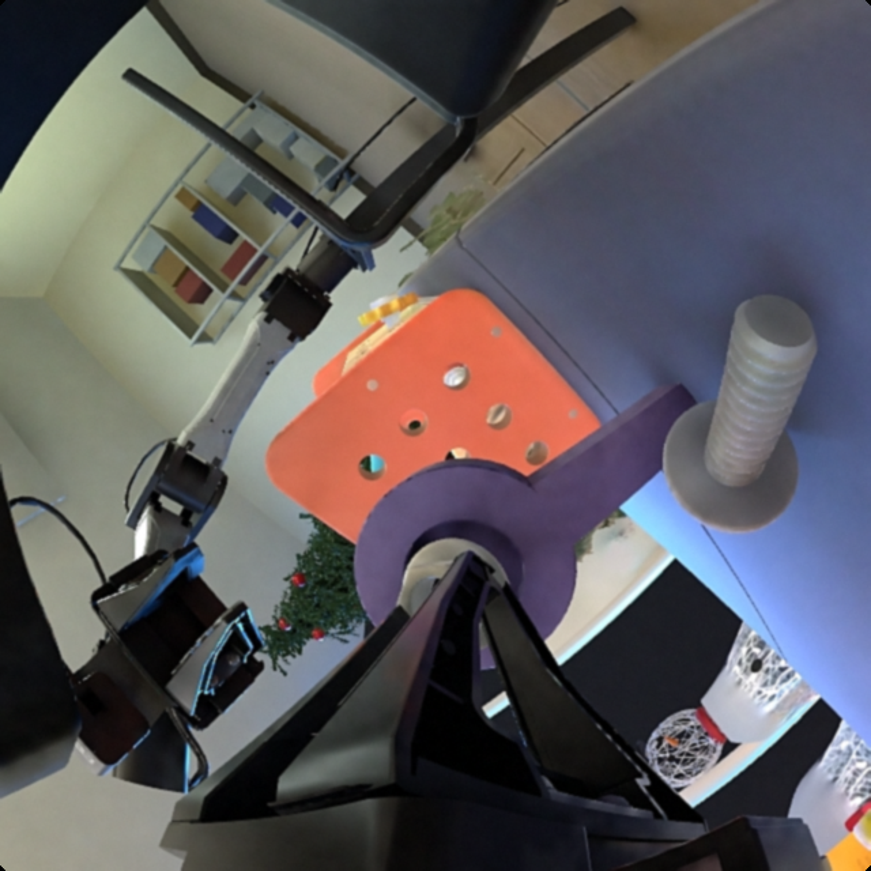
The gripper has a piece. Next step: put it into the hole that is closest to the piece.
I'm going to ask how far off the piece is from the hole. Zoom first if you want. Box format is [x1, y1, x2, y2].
[370, 450, 600, 680]
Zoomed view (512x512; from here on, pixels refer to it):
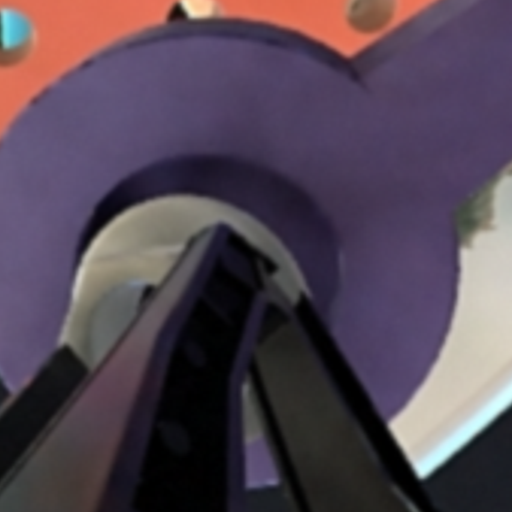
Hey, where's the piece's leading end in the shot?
(192,324)
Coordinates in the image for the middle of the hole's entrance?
(207,283)
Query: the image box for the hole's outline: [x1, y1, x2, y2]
[72, 153, 343, 401]
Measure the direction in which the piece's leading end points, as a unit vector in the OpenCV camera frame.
[0.50, 0.12, 0.86]
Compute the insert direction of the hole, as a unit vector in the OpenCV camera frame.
[0.13, -0.04, 0.99]
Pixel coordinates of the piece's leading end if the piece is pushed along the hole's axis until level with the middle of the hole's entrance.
(198,296)
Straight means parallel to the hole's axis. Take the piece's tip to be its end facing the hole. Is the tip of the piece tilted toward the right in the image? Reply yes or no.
yes
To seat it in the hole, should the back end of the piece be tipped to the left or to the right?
right
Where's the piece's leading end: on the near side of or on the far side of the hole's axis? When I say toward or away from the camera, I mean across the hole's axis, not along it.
far side
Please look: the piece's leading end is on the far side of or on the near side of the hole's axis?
far side
